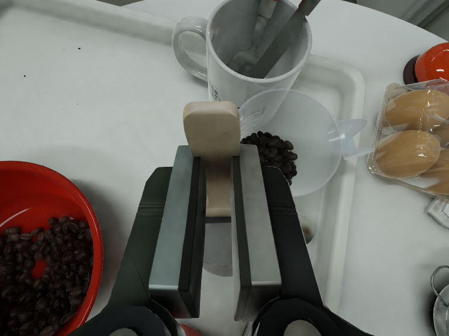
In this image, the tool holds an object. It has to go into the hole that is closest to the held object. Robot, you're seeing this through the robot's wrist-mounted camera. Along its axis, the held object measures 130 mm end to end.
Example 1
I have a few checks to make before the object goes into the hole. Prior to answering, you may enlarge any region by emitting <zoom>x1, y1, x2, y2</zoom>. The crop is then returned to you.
<zoom>170, 80, 350, 260</zoom>
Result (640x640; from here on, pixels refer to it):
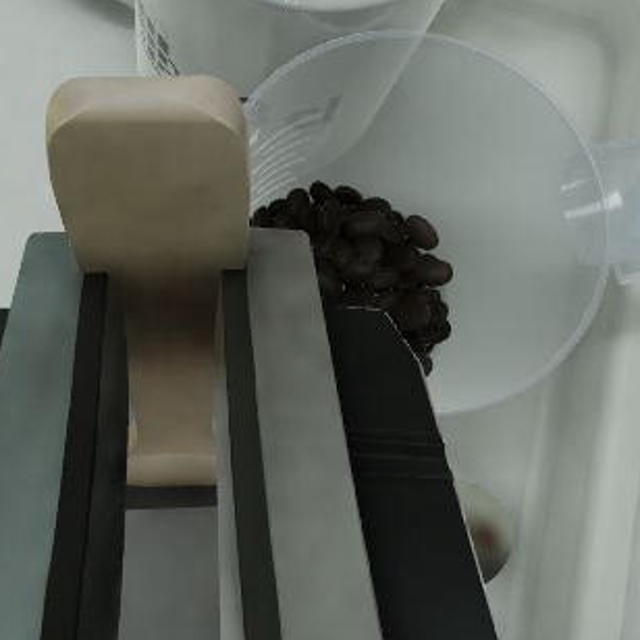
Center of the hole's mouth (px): (180, 485)
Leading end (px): (180, 479)
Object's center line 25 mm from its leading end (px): (178, 458)
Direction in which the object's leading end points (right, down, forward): [0.00, 0.34, 0.94]
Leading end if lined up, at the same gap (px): (178, 479)
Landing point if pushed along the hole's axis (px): (181, 486)
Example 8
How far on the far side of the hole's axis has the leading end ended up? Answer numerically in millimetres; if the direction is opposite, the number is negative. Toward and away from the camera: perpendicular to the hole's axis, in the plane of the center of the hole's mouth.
0
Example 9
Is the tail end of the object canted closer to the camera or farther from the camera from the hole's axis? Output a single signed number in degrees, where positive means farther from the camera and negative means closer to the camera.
-15
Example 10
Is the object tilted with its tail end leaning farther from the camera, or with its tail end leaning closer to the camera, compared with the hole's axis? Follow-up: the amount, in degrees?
15° closer
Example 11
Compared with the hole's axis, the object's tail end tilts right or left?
Right
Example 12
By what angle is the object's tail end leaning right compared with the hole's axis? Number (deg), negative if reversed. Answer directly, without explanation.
+2
